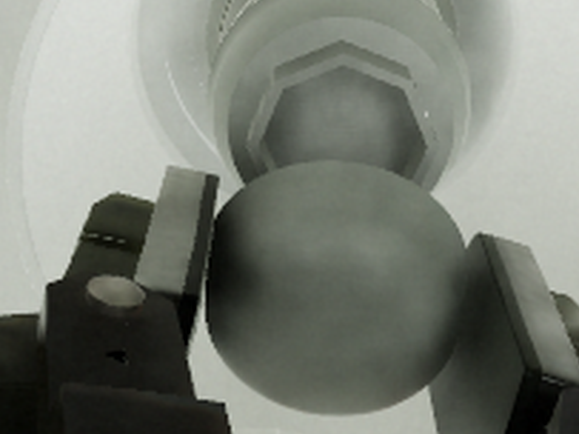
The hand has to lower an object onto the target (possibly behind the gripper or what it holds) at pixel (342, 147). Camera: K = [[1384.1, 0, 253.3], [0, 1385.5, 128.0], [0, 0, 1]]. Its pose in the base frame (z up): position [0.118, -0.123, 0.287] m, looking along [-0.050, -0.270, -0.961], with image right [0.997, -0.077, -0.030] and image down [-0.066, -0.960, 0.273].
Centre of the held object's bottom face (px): (335, 267)
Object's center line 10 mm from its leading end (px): (330, 326)
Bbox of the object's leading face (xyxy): [204, 161, 468, 363]
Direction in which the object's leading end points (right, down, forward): [0.10, -0.57, 0.82]
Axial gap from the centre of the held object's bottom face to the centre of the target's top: 21.7 mm
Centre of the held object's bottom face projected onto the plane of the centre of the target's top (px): (330, 207)
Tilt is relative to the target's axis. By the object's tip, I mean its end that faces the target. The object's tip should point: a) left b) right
a
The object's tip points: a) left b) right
b
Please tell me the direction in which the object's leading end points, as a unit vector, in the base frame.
[0.10, 0.32, -0.94]
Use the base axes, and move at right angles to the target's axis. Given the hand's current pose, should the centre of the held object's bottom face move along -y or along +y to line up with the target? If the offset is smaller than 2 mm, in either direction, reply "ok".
+y
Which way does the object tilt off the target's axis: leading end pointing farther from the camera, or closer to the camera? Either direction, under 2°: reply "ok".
Closer
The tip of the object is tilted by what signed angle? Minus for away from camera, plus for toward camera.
+18°
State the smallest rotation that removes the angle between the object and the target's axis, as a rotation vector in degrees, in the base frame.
[-18, 6, 0]
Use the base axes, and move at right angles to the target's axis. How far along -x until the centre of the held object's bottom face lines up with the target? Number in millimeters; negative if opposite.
-2.0
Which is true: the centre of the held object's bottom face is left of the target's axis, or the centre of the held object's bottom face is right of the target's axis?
Left
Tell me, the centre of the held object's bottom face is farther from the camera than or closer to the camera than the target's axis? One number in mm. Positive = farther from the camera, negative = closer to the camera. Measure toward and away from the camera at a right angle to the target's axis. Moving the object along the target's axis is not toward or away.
8.1
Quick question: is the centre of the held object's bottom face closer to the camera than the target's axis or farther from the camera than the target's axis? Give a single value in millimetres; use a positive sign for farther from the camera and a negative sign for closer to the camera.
8.1
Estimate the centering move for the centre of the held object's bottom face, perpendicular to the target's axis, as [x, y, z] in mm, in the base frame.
[2.0, 8.1, 0.0]
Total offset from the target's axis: 8.4 mm
